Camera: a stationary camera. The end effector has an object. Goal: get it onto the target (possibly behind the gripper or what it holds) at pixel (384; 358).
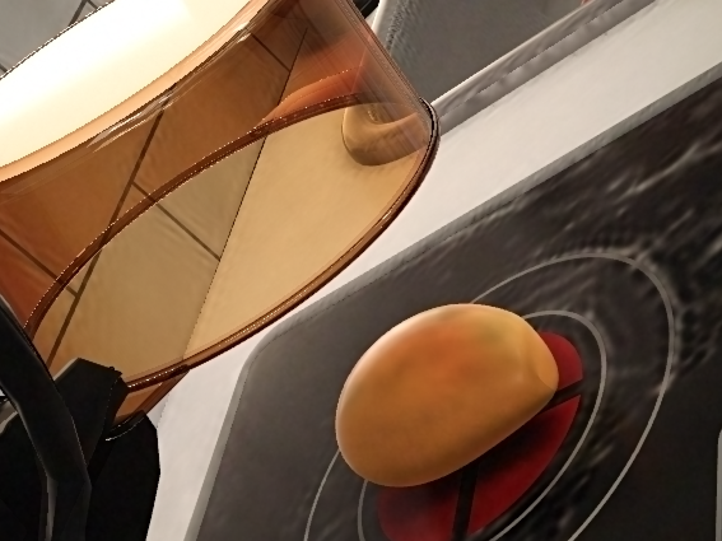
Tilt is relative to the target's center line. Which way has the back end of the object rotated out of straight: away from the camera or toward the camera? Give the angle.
Toward the camera, 1.5°
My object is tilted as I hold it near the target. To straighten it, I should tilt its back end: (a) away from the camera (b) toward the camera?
a
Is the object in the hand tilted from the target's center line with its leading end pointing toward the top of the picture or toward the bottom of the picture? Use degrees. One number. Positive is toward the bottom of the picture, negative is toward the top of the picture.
13.3
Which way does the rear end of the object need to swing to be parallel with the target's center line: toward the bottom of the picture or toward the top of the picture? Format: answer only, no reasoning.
down
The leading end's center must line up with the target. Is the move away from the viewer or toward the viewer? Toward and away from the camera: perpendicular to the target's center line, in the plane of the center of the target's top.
toward
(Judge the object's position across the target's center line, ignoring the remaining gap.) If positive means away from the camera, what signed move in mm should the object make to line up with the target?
-1.3 mm
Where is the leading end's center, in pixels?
(226, 239)
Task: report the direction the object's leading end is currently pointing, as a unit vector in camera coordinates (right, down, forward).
[0.48, 0.76, 0.43]
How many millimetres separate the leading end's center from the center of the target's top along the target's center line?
37.3 mm
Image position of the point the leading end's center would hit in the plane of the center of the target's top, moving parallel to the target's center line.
(370, 369)
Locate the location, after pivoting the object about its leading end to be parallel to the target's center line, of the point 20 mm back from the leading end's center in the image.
(141, 164)
